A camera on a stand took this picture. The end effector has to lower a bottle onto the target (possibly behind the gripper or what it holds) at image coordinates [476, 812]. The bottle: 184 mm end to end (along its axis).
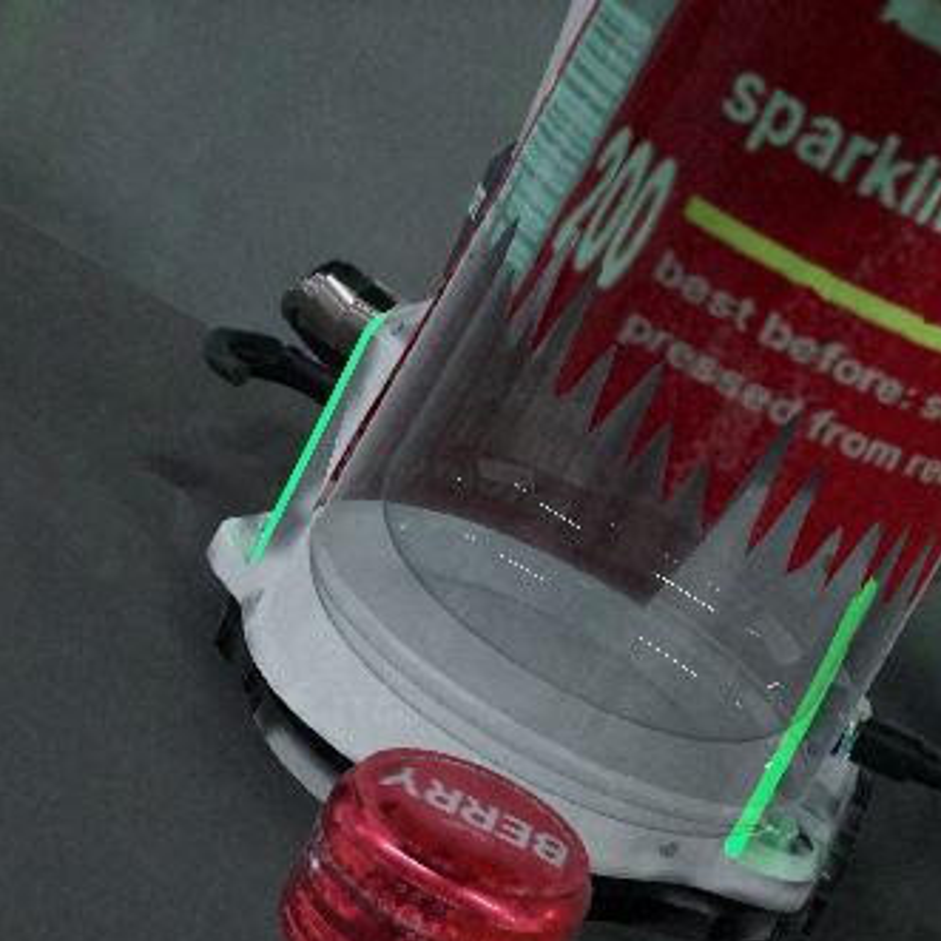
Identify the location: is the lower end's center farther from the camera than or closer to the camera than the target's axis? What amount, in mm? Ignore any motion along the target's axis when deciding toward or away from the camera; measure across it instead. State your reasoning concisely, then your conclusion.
Lower end at (539, 690), target at (476, 812)
Gap along the axis ≈ 14.2 mm
Pushed straight on, it lands at (481, 810)
Its miss has a component of 3.3 px farther from the camera
Scale that way ≈ 4.44 px/mm
Offset = 3.3 / 4.44 = 0.7 mm
=> Farther, 0.7 mm
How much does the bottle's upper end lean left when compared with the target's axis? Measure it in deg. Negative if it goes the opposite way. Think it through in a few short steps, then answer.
Lower end at (539, 690)
50 mm back along its center line: (797, 238)
If it were straight, that would be at (762, 225)
The difference has a component of 37.6 px right
At about 11.16 px/mm, that's 37.6 / 11.16 = 3.4 mm
Its upper end leans asin(3.4 / 50) = 4° that way, so its lower end points left
=> -4
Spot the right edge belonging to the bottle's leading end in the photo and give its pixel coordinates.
(767, 818)
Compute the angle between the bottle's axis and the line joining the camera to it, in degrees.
70 deg
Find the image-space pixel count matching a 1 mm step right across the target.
10.3
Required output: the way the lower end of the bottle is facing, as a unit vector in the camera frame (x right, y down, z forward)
[-0.45, 0.84, 0.31]
